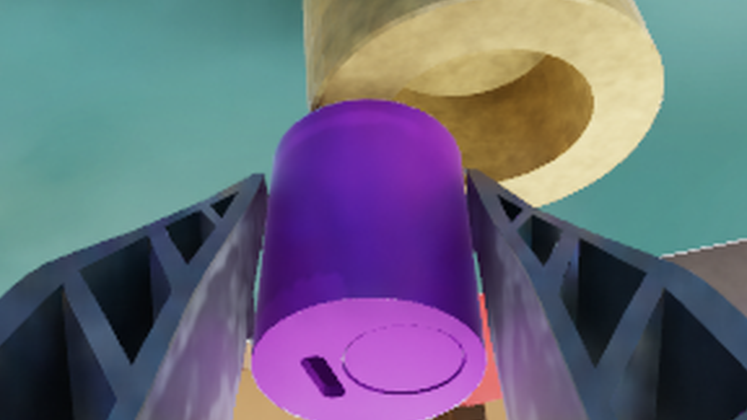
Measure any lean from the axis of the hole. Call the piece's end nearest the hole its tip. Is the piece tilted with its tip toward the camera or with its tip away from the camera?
It's tilted 7° with its tip away from the camera.
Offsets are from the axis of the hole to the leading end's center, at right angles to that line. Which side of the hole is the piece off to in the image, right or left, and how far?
Left, 18.4 mm
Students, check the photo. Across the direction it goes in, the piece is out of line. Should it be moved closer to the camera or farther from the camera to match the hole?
Closer
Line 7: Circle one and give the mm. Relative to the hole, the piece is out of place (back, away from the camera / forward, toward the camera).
Back, away from the camera, 1.6 mm
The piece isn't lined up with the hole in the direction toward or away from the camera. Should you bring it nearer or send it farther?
Nearer
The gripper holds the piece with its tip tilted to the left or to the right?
The tip is tilted to the right.
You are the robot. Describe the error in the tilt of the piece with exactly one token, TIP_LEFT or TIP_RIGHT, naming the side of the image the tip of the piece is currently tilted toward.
TIP_RIGHT
